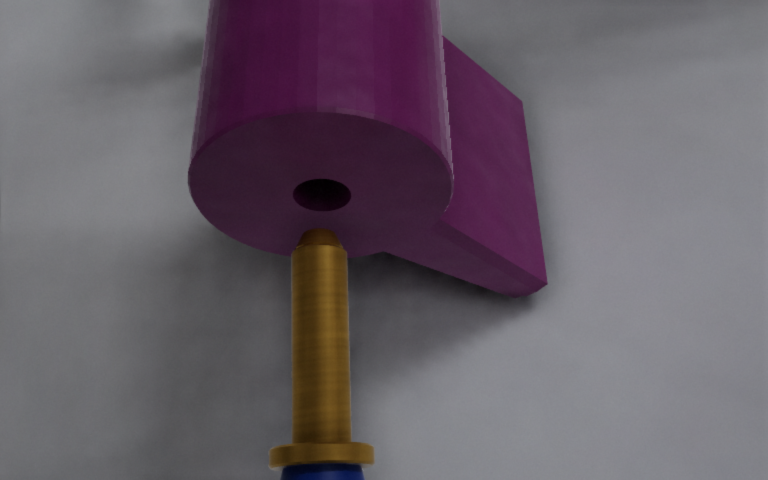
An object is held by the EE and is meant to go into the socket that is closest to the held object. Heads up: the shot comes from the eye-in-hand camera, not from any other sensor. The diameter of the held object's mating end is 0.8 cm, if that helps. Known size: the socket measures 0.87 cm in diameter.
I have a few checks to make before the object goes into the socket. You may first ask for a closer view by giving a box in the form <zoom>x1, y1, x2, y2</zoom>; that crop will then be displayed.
<zoom>180, 100, 530, 450</zoom>
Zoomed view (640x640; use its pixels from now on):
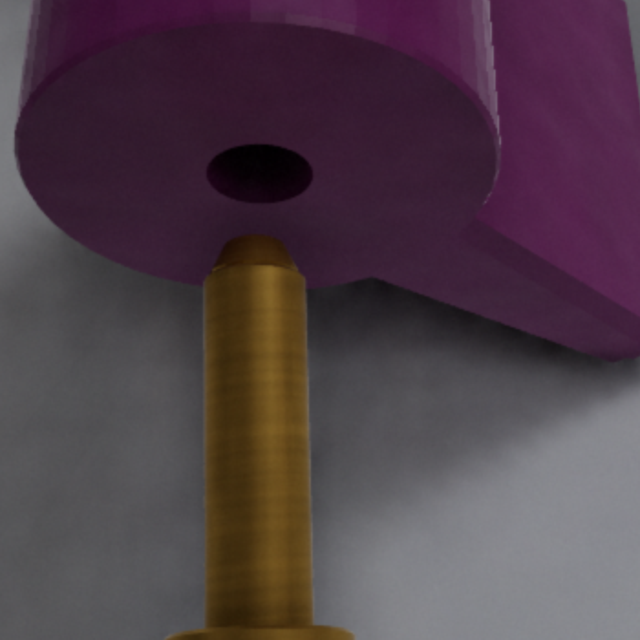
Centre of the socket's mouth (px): (259, 174)
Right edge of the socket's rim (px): (313, 176)
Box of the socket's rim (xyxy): [206, 144, 312, 203]
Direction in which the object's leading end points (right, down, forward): [-0.04, -0.94, 0.34]
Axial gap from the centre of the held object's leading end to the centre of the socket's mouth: 6 mm
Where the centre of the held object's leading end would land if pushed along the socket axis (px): (255, 175)
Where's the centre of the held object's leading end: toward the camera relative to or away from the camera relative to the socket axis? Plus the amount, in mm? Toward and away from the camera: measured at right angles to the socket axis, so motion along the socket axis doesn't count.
0 mm
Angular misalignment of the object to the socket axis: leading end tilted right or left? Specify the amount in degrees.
Left, 2 degrees
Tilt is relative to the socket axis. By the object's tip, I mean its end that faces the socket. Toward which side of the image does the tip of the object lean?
Left
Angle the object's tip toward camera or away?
away
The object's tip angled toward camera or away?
toward
